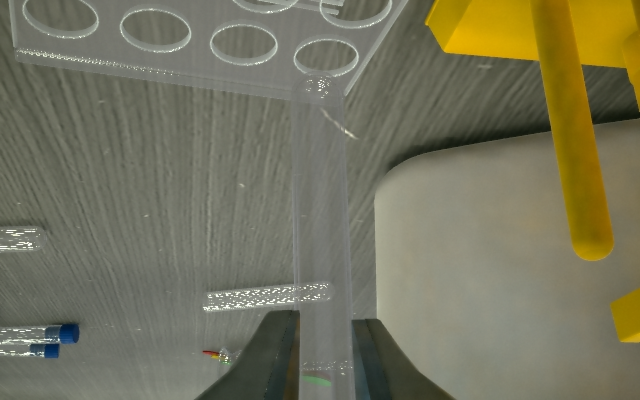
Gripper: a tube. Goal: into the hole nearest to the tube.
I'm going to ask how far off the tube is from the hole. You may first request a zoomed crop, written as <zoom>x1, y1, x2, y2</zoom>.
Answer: <zoom>180, 20, 440, 280</zoom>
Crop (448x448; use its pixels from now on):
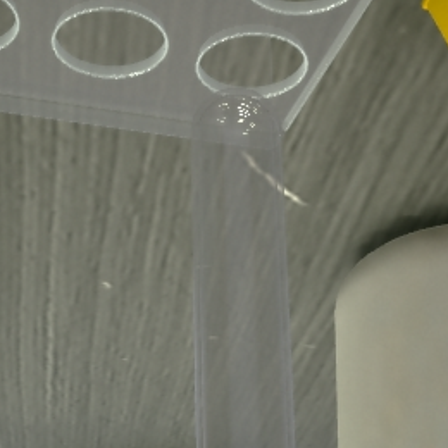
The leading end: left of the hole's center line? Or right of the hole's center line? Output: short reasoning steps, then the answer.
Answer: Leading end at [234, 91], hole at [252, 68]
Gap along the axis ≈ 3.4 mm
Pushed straight in, it lands at [234, 69]
Its miss has a component of 18.1 px left
Scale that way ≈ 7.74 px/mm
Offset = 18.1 / 7.74 = 2.3 mm
Answer: Left
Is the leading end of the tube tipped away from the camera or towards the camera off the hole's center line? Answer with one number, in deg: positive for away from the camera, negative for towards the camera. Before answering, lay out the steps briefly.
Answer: If it were straight, the tube would be seen about 56° from end-on
It's seen about 66° from end-on
Its tail end leans 66 - 56 = 10° away from the camera, so its leading end points towards the camera
Answer: -10
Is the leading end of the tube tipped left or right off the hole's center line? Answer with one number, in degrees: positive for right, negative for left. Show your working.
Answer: Leading end at [234, 91]
30 mm back along its center line: [241, 318]
If it were straight, that would be at [242, 304]
The difference has a component of 1.7 px left
At about 8.3 px/mm, that's 1.7 / 8.3 = 0.2 mm
Its tail end leans asin(0.2 / 30) = 0° that way
Answer: 0
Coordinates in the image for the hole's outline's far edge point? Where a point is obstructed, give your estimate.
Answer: [253, 98]
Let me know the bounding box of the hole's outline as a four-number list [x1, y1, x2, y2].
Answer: [199, 36, 304, 98]
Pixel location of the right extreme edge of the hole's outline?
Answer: [305, 66]
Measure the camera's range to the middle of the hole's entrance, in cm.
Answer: 16.4 cm
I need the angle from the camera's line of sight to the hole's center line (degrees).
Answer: 55 degrees
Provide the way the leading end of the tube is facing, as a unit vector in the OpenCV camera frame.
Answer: [-0.03, -0.97, 0.24]
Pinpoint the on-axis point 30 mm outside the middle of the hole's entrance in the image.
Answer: [261, 277]
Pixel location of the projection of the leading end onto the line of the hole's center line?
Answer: [253, 90]
